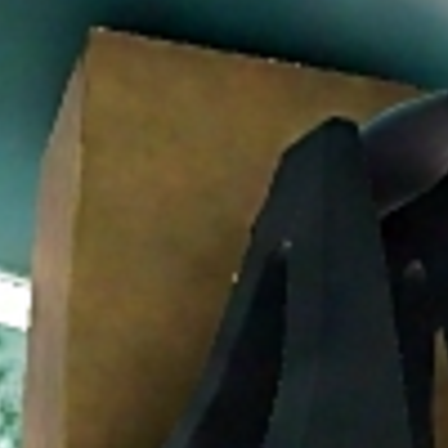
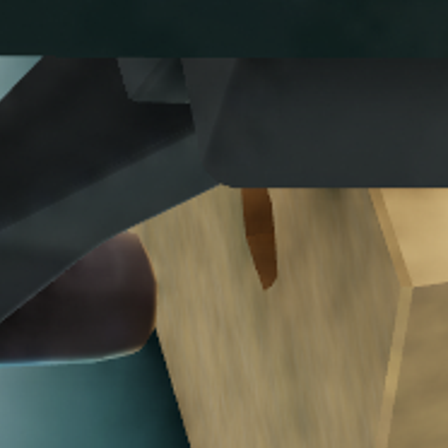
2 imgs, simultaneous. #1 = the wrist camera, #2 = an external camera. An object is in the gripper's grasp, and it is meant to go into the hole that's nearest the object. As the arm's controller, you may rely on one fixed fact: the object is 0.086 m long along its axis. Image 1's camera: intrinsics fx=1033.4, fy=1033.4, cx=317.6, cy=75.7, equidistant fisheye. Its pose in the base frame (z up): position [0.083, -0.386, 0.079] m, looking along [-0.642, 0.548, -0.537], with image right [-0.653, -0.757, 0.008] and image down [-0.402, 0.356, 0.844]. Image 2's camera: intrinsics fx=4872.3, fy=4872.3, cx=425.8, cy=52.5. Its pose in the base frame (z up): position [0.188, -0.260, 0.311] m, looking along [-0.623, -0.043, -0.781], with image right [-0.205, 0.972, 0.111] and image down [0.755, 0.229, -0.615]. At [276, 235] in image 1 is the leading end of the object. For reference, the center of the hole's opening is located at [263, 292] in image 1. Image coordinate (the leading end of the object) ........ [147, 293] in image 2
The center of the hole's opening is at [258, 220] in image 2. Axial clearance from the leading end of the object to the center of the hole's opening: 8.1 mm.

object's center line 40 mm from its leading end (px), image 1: [409, 148]
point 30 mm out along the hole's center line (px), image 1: [341, 215]
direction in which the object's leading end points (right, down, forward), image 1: [-0.41, 0.38, 0.83]
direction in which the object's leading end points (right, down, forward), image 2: [0.95, -0.03, 0.32]
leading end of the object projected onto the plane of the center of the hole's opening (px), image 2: [254, 276]
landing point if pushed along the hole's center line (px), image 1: [258, 255]
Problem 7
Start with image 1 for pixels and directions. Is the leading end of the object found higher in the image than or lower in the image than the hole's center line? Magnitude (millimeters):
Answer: higher, 6.0 mm
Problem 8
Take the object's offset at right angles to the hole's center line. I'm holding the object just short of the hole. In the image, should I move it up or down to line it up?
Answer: down
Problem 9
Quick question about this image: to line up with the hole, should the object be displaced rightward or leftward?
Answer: It should be displaced rightward.
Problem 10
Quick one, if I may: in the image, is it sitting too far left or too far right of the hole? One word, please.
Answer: left
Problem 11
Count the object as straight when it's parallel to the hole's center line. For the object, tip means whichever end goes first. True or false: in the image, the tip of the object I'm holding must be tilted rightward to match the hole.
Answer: True
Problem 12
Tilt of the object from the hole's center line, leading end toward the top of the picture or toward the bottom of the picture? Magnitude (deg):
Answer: up, 7.5 deg
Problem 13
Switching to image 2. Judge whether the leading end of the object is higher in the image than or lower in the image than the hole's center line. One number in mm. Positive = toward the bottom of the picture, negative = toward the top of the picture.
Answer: 4.1
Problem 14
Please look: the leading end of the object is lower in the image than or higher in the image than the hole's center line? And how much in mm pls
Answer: lower, 4.1 mm
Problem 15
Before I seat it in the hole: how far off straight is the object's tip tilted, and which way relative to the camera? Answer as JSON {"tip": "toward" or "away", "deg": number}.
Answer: {"tip": "away", "deg": 4.9}
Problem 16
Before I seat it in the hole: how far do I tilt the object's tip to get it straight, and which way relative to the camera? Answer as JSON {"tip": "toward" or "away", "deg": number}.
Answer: {"tip": "toward", "deg": 4.9}
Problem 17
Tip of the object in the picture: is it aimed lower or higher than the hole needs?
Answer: lower
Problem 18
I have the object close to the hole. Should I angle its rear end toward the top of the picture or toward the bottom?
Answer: Bottom
